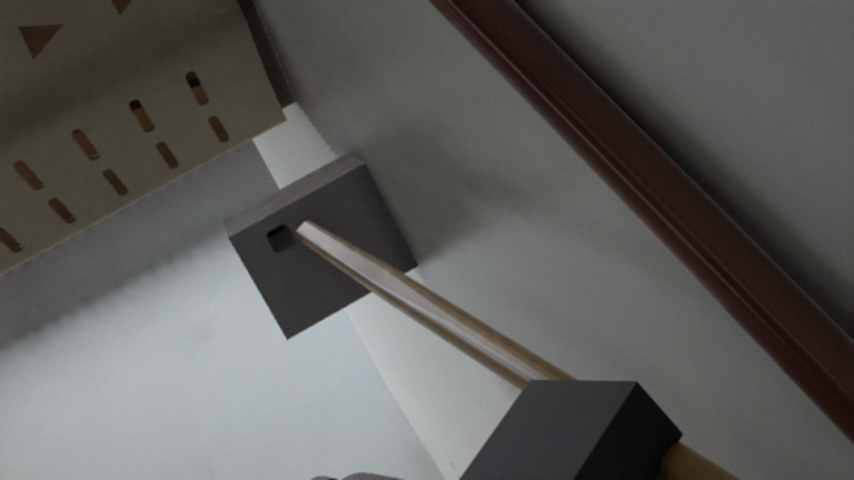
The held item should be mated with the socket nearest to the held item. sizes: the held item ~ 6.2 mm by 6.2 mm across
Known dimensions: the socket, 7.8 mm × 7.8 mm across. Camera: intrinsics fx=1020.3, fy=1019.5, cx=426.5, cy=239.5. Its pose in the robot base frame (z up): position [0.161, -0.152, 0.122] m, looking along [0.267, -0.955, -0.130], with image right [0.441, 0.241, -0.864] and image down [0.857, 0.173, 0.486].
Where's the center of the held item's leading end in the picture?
(307, 232)

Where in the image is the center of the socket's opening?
(280, 238)

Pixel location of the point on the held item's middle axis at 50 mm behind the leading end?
(344, 255)

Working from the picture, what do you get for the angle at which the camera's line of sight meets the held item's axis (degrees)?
12.2°

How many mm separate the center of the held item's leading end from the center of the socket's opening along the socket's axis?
Can't tell exactly from nearly end-on: about 9 to 42 mm. A side view would settle it.

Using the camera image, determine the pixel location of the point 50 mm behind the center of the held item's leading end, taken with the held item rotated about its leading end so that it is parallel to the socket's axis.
(334, 266)

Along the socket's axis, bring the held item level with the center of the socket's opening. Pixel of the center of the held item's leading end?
(297, 219)

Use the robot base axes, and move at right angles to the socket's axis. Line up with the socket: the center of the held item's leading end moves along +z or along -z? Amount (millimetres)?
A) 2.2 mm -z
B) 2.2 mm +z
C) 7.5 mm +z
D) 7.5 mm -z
C

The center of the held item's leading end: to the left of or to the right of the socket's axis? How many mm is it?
Right, 5.3 mm

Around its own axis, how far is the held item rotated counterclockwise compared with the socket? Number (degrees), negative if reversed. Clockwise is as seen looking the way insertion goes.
+16.4

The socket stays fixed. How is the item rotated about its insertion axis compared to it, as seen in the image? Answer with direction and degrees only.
counterclockwise 16.4 degrees

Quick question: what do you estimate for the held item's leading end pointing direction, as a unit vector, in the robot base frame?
[0.02, -1.00, 0.07]

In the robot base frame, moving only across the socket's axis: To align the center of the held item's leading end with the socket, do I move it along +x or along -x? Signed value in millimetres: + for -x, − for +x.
-2.9

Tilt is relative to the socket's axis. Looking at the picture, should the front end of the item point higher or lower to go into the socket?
higher

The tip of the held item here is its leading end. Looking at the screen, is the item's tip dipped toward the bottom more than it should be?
Yes

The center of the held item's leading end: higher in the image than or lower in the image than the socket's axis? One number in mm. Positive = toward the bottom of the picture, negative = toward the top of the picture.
-6.0

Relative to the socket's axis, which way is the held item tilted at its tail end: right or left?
Right

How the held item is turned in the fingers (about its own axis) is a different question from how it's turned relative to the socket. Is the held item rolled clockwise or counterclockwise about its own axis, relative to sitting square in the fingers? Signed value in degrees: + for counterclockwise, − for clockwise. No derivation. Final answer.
+2.0

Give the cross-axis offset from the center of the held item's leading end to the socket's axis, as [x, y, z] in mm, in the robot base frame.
[2.9, 0.0, 7.5]

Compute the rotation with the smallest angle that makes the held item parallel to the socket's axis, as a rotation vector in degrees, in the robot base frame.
[4, 0, -1]
